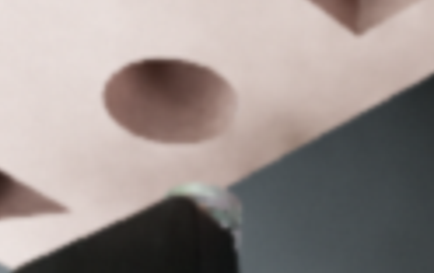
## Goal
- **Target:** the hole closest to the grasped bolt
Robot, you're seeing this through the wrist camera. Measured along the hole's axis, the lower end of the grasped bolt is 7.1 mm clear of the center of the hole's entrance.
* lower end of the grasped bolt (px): (201, 205)

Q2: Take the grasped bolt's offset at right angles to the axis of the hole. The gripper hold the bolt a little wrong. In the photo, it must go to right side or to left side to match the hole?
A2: Left side
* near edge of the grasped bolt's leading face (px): (204, 183)
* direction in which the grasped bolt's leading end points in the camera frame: [0.02, -0.84, 0.55]
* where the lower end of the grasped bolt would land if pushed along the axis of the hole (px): (207, 146)
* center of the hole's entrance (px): (171, 102)

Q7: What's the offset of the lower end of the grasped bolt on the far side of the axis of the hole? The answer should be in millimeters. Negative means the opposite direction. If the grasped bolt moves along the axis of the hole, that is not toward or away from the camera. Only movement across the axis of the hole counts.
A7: 6.3

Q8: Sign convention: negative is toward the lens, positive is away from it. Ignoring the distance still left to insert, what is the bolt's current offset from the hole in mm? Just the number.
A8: 6.3
